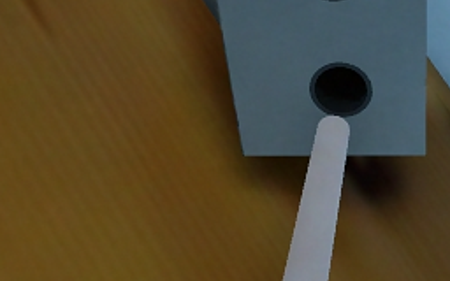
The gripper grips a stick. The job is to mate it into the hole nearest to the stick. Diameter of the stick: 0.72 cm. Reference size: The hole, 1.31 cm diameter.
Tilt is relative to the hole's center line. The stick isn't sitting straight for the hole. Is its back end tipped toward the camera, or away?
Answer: Toward
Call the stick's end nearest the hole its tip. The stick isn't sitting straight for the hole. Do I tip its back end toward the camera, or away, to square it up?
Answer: Away
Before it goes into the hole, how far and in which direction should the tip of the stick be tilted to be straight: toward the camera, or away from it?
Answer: 4° toward the camera
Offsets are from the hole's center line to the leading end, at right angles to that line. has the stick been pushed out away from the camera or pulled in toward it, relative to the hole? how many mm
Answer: pulled in toward the camera, 2.1 mm
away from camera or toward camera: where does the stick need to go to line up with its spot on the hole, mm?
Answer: away from camera, 2.1 mm
